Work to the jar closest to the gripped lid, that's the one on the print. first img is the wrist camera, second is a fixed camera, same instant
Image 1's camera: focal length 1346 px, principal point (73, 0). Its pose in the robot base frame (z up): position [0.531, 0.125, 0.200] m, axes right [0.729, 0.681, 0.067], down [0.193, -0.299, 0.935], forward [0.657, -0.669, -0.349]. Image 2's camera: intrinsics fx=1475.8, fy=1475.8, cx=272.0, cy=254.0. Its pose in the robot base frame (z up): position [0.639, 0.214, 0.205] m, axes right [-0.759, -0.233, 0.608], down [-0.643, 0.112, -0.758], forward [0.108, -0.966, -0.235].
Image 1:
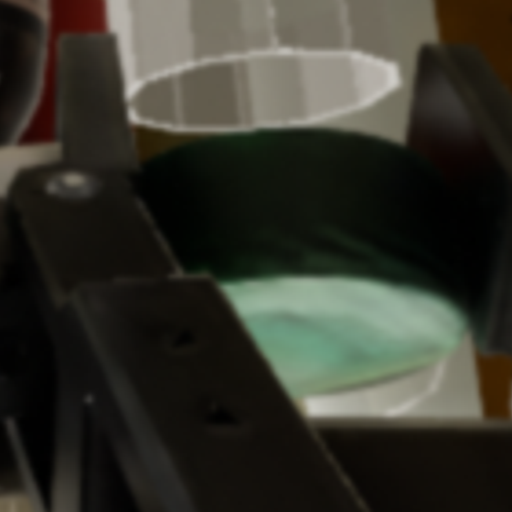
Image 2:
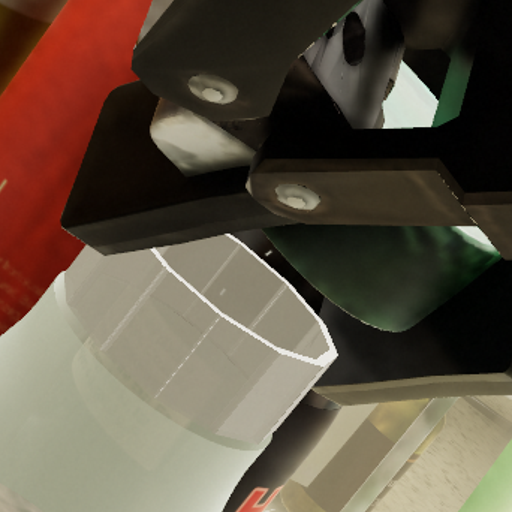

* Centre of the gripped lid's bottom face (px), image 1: (273, 206)
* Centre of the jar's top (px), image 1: (257, 94)
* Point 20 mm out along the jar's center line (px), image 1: (276, 251)
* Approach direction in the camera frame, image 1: [-0.07, -0.93, 0.35]
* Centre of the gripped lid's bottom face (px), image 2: (310, 203)
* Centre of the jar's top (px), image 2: (232, 276)
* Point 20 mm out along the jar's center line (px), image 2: (323, 162)
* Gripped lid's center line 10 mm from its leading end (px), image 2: (367, 156)
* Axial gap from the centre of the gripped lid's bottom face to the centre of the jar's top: 15 mm
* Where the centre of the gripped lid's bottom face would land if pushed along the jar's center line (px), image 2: (241, 289)
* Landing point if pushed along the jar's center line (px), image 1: (259, 86)
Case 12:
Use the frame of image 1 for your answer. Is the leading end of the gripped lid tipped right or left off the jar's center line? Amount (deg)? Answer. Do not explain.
1° right
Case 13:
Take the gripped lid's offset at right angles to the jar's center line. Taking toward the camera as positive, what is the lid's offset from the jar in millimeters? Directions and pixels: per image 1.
3 mm
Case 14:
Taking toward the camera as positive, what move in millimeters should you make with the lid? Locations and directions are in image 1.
-3 mm
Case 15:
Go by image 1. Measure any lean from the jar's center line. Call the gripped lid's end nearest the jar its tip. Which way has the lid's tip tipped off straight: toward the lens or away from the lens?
Away from the lens, by 14°.
